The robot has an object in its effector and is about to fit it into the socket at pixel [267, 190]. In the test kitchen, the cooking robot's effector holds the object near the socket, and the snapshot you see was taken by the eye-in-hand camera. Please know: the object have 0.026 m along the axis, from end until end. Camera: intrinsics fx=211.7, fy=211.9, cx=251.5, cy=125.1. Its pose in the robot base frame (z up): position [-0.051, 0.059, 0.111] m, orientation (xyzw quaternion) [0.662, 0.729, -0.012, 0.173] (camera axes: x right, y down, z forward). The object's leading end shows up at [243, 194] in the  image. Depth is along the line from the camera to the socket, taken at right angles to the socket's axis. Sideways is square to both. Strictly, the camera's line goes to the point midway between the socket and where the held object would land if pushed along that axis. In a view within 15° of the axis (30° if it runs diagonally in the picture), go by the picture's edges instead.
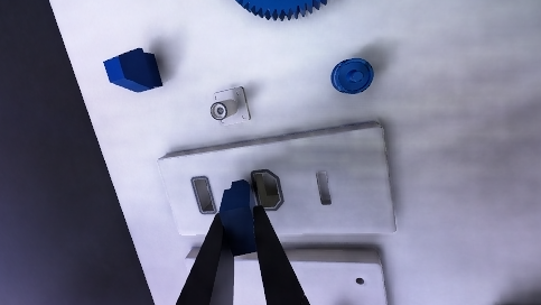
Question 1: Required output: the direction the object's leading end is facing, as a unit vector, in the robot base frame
[-0.01, -0.27, -0.96]
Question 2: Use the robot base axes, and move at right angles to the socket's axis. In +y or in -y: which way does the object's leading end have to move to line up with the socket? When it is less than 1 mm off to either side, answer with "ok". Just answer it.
+y
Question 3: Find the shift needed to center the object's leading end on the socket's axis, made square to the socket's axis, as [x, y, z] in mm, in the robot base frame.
[-3.1, 11.6, 0.0]
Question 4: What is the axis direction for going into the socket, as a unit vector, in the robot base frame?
[0.00, 0.00, -1.00]
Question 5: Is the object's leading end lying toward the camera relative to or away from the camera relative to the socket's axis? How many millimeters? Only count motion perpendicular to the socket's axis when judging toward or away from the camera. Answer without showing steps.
6.8 mm away
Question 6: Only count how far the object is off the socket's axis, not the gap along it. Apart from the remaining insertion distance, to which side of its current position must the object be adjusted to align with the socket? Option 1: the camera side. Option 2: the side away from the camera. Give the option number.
1
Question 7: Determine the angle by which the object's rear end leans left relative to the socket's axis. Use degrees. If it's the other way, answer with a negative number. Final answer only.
-14.7
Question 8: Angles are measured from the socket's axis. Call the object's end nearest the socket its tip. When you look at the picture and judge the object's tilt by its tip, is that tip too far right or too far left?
The tip is too far left.
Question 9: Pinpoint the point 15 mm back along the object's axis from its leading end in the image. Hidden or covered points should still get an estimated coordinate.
[242, 213]
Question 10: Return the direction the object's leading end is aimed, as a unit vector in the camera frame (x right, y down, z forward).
[0.00, -0.24, 0.97]
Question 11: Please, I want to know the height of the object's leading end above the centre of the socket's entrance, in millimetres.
2.9
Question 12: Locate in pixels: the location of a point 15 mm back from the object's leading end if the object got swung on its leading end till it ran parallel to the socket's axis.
[233, 212]
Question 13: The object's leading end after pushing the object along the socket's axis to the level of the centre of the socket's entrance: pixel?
[245, 191]
